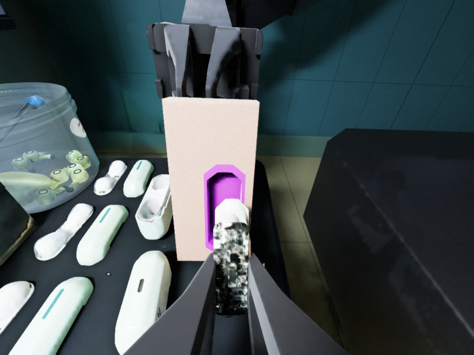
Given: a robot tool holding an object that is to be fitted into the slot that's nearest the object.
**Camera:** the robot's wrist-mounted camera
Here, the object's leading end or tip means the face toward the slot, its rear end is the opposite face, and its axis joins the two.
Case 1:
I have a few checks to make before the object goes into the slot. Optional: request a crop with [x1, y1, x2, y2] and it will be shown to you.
[170, 150, 360, 340]
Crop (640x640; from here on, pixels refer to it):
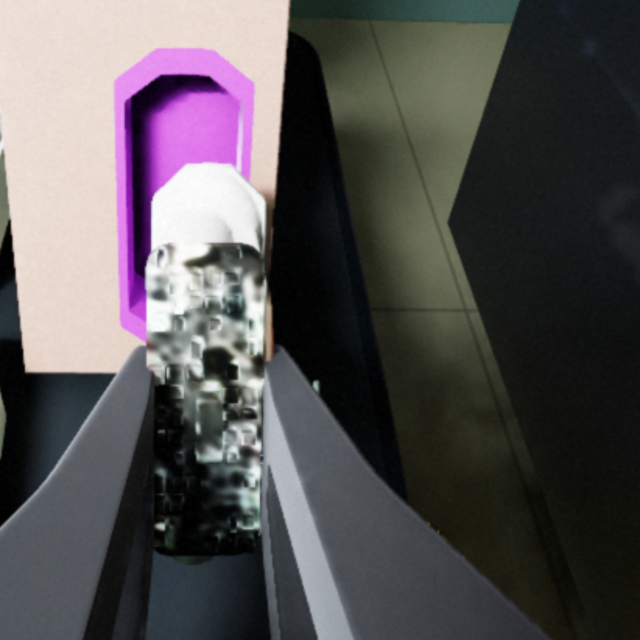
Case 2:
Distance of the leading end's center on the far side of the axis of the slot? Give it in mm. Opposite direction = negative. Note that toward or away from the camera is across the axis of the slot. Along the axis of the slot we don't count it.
0.4
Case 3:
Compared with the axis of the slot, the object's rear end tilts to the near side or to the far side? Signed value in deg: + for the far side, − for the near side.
-16
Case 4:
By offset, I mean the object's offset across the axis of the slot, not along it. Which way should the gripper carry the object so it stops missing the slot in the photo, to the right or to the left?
It should carry it to the left.
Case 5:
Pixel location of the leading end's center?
(207, 332)
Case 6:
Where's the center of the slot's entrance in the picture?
(182, 214)
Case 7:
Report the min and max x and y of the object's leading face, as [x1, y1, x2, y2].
[152, 162, 264, 491]
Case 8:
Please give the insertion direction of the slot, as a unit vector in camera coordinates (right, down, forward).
[-0.03, -0.41, 0.91]
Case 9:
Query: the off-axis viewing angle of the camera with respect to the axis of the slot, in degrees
33 degrees
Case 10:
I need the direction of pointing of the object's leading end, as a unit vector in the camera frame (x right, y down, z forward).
[-0.04, -0.14, 0.99]
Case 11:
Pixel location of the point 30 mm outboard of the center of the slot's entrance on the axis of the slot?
(177, 316)
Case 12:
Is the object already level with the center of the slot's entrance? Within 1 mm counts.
no
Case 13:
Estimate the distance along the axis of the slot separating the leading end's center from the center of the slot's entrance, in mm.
33.2 mm
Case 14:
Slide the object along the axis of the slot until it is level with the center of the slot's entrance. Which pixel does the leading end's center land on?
(206, 216)
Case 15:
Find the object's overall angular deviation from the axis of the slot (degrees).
16 degrees
